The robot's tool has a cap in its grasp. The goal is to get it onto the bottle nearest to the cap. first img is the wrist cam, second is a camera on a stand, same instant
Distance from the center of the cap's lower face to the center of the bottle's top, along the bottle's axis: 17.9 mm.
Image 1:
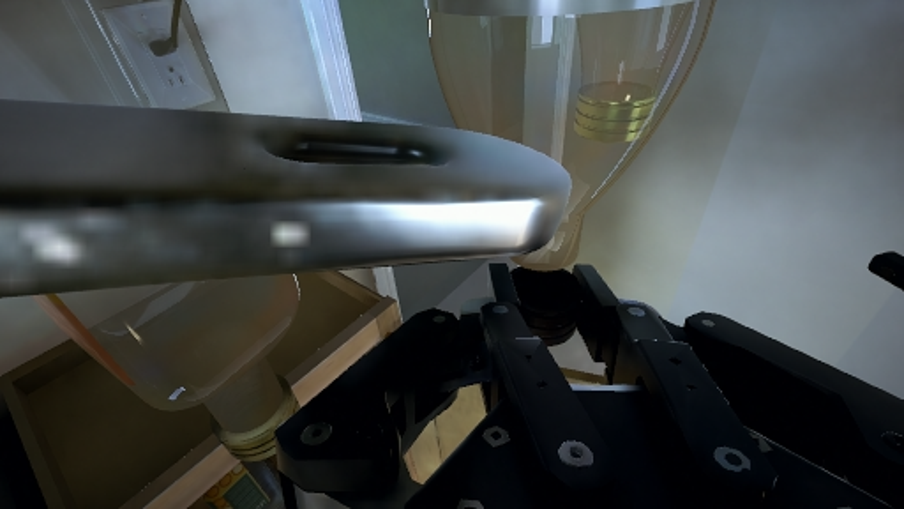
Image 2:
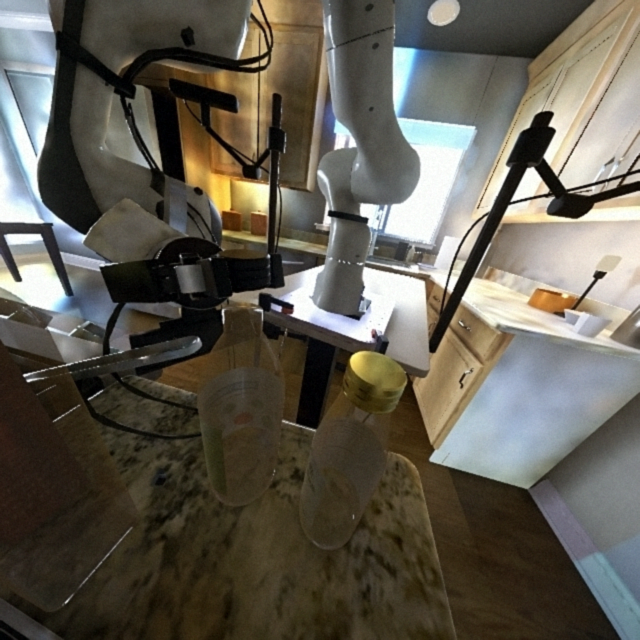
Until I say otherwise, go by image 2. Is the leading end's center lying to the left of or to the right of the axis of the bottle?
Right
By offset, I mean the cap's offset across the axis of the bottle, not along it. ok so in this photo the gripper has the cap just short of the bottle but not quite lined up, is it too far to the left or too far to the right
too far to the right
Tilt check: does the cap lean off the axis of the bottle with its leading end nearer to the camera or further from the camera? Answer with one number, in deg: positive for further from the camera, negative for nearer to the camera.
0
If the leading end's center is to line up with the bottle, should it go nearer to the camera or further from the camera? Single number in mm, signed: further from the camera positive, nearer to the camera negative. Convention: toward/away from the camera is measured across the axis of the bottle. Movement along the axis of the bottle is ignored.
-1
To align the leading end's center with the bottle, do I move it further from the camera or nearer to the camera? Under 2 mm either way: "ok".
ok
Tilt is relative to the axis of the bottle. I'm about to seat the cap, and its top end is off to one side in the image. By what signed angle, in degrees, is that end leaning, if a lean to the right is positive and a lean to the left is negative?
-4°
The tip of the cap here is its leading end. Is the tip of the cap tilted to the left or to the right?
The tip is tilted to the right.
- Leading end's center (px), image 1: x=544, y=286
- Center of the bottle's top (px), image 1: x=541, y=248
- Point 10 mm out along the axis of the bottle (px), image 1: x=539, y=270
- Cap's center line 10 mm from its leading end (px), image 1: x=540, y=305
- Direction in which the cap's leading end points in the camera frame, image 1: [0.00, -0.81, -0.59]
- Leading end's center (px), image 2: x=246, y=283
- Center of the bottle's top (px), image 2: x=243, y=309
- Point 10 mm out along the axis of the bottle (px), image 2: x=243, y=295
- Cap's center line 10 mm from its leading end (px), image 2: x=245, y=267
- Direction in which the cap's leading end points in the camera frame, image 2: [-0.09, 0.88, 0.46]
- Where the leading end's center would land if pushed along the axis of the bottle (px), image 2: x=246, y=309
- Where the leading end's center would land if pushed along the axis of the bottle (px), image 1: x=547, y=248
